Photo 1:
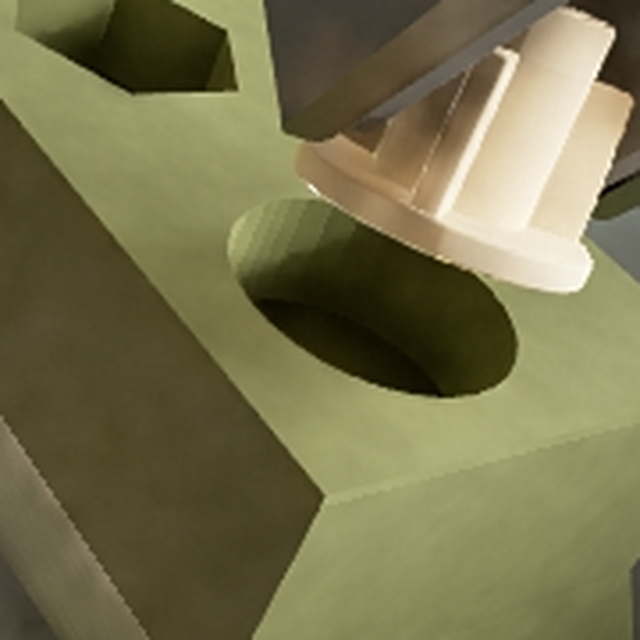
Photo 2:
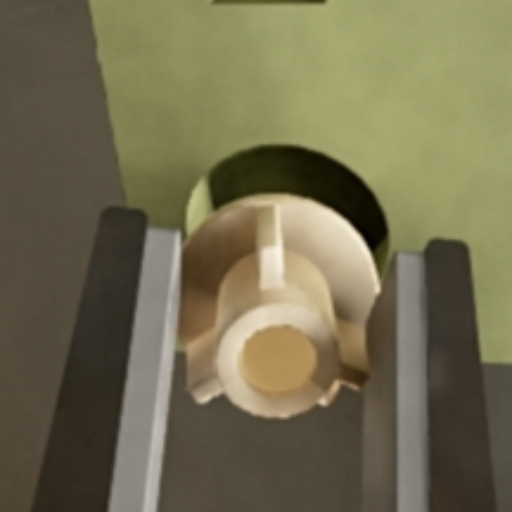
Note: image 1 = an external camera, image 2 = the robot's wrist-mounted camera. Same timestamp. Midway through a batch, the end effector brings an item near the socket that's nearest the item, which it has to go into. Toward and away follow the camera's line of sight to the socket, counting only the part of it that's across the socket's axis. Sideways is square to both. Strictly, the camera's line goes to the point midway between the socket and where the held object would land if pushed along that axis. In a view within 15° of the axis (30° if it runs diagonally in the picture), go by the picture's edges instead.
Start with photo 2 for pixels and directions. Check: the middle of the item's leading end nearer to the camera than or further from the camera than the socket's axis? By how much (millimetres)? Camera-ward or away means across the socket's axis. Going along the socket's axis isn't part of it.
further, 2.3 mm
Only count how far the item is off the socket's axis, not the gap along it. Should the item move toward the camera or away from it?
toward
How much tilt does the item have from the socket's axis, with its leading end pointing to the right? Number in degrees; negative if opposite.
-7
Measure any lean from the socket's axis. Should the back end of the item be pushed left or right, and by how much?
Left, 7°
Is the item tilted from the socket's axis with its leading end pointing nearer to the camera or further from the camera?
further
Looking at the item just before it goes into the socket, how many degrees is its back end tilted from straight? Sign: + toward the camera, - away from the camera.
+15°
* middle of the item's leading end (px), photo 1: [434, 223]
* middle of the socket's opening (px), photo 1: [374, 291]
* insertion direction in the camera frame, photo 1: [-0.33, 0.79, 0.52]
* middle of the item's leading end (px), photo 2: [274, 293]
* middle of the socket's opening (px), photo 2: [287, 237]
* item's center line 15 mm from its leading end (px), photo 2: [276, 347]
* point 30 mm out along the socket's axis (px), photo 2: [234, 395]
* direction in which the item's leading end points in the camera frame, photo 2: [-0.10, -0.35, 0.93]
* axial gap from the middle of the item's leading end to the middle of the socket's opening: 8.7 mm
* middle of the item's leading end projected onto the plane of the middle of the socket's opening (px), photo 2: [286, 253]
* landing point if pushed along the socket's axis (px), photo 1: [389, 310]
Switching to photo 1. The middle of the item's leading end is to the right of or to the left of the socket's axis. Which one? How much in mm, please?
right, 1.8 mm
